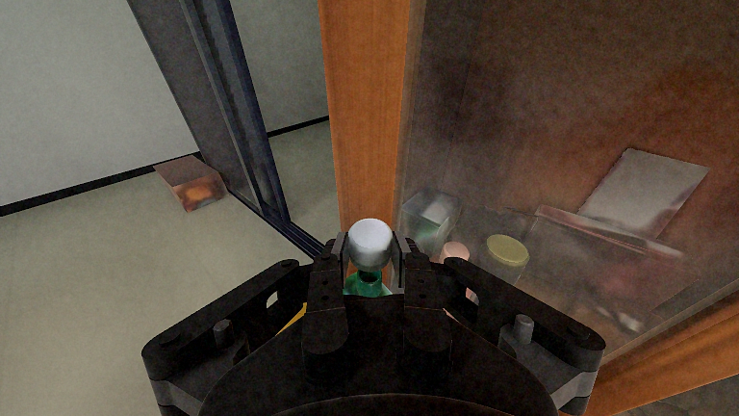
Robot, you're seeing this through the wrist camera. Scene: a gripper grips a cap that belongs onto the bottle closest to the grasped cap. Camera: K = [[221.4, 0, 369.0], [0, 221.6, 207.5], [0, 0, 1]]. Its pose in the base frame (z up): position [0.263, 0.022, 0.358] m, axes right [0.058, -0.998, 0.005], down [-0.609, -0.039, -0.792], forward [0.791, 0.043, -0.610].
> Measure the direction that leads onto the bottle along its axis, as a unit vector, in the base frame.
[0.00, 0.00, -1.00]
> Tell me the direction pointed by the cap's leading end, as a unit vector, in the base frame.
[0.11, 0.00, -0.99]
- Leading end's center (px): [370, 253]
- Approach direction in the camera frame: [0.00, 0.79, 0.61]
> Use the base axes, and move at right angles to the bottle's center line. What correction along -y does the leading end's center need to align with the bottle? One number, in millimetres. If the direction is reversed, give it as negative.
-0.7
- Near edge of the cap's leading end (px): [370, 272]
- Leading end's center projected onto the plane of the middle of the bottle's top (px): [369, 281]
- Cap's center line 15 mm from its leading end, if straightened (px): [370, 239]
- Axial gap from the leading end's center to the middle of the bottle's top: 35.9 mm
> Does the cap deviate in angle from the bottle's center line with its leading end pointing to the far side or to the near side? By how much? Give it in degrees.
6 deg to the far side
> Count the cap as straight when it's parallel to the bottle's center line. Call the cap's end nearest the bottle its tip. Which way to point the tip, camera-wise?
Toward the camera.
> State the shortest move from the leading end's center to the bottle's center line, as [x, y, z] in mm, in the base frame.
[8.0, 0.7, 0.0]
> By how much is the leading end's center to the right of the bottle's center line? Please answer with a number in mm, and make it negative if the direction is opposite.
+0.3
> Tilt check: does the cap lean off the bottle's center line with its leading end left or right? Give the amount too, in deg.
0 deg
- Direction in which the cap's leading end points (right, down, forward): [0.00, 0.72, 0.69]
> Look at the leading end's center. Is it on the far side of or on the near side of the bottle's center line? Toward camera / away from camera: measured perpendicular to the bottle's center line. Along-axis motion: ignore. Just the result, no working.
Near side
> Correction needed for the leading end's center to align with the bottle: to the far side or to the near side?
Far side
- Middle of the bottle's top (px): [369, 273]
